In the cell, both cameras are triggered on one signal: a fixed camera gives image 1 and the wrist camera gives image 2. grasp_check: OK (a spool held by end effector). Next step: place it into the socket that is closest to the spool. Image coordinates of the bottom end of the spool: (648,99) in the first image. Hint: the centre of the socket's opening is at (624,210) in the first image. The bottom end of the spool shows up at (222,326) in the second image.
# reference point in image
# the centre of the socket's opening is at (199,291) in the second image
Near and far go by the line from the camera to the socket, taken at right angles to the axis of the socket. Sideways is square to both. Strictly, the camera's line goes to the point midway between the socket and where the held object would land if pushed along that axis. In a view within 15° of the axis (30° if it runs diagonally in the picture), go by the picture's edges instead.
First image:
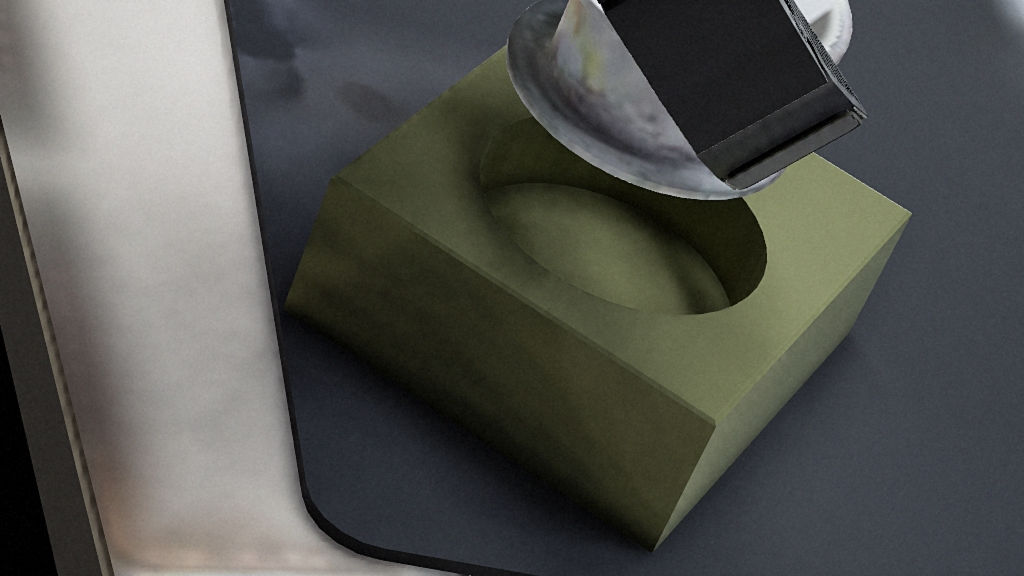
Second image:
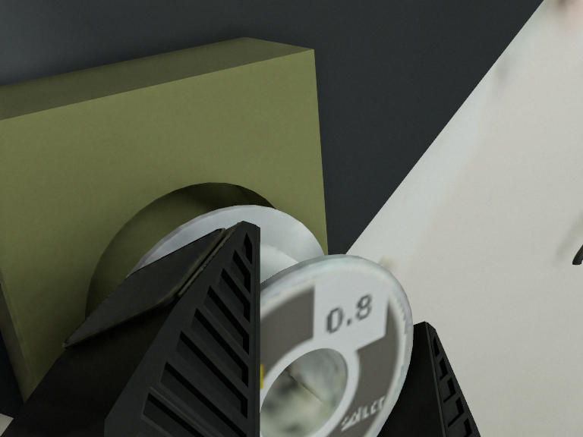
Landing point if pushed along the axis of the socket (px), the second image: (177,287)
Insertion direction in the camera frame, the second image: [-0.58, -0.30, 0.76]
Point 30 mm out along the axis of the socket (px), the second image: (264,345)
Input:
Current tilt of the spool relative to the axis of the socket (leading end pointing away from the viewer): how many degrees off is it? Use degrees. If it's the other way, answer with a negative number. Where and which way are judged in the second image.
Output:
-3
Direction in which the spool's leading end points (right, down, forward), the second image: [-0.61, -0.33, 0.72]
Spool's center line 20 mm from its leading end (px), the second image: (275,371)
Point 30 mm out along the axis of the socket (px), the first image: (679,89)
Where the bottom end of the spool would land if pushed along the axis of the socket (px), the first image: (609,188)
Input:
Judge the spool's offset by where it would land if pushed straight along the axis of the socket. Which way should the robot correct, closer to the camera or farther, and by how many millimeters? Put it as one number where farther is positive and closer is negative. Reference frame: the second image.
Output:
+6.0 mm
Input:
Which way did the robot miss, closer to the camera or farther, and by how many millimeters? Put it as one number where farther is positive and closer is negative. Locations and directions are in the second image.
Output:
-6.0 mm
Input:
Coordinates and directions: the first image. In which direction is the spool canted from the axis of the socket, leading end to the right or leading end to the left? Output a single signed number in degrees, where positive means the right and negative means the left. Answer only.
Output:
-1
